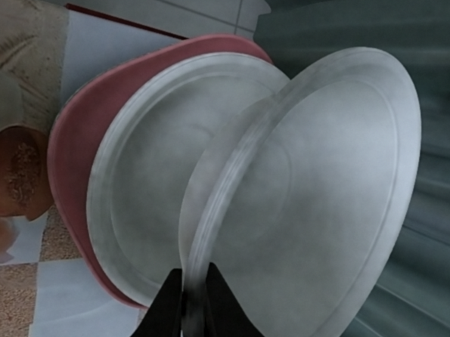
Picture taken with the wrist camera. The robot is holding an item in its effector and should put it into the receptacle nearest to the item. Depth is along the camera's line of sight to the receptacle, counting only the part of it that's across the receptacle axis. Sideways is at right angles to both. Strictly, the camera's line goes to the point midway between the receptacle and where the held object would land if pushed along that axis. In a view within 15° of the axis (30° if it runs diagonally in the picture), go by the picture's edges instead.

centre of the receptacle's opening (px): (225, 191)
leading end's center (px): (251, 192)
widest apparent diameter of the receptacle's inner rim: 254 px
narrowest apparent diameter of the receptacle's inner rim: 196 px
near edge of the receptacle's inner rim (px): (120, 135)

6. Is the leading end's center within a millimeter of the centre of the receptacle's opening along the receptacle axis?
no
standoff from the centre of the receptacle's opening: 17.4 mm
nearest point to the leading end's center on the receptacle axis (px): (246, 204)

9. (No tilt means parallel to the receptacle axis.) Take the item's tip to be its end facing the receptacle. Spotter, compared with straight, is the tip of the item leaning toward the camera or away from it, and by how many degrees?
Toward the camera, 9°

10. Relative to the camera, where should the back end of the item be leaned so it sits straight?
Toward the camera

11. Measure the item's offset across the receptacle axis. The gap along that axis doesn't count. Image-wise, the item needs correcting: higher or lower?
Lower

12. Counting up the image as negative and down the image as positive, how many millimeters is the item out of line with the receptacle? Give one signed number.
-5.6 mm
